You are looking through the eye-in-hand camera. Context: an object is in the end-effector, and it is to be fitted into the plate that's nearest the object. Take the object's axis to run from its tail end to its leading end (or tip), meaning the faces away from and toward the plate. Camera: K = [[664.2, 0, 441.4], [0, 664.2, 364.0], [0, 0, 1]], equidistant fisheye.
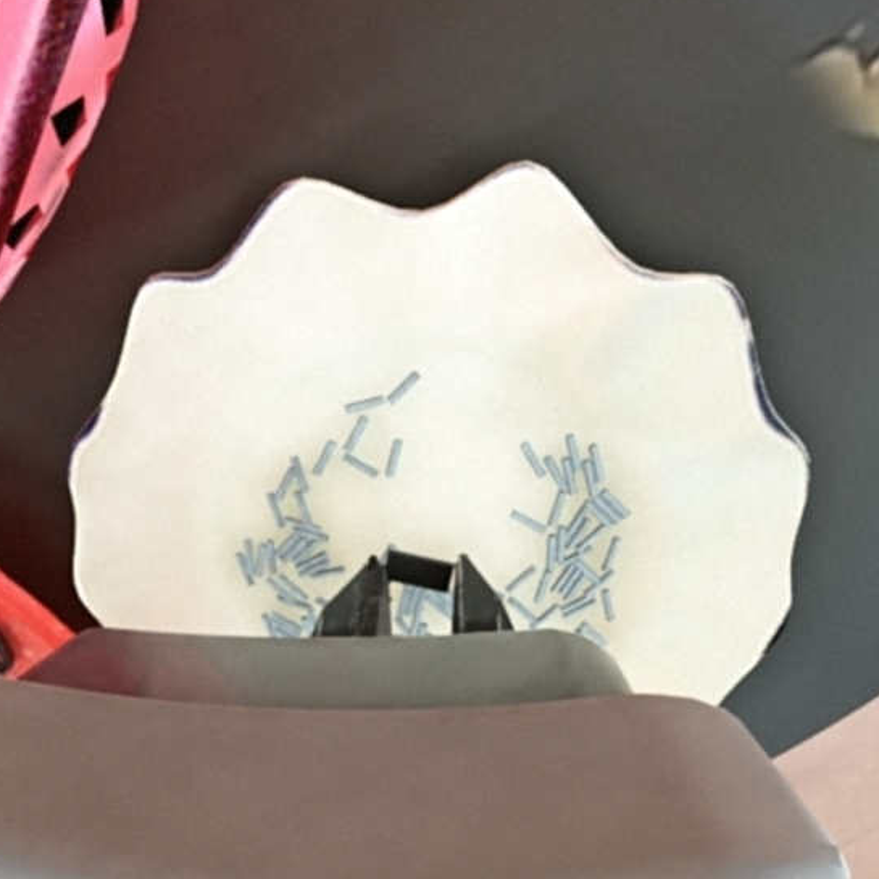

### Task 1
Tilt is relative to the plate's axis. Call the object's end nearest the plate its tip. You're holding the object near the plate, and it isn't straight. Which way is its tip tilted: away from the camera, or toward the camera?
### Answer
away
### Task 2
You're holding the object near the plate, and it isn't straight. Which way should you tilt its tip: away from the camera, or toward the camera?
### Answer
toward
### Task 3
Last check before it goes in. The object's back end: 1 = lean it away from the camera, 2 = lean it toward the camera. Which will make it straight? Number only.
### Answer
1
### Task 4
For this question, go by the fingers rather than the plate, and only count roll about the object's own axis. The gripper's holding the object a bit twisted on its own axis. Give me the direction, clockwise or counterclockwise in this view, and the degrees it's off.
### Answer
Clockwise, 17°
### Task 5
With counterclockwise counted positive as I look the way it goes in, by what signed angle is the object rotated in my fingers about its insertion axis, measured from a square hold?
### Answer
-17°
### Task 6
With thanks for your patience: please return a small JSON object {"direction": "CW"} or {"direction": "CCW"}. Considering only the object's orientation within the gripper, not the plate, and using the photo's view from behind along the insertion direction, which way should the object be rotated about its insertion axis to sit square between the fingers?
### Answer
{"direction": "CCW"}
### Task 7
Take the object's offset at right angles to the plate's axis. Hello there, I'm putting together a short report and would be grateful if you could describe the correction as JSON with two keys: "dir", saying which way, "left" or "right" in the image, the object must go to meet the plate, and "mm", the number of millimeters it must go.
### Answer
{"dir": "right", "mm": 2.9}
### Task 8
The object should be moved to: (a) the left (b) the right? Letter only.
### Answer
b
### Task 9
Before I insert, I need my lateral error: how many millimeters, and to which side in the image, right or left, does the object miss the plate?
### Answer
2.9 mm, left
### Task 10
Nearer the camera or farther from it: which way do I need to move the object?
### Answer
Farther from it.
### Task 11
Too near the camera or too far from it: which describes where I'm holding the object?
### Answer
Too near the camera.
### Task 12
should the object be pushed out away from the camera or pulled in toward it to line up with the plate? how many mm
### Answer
pushed out away from the camera, 10.7 mm
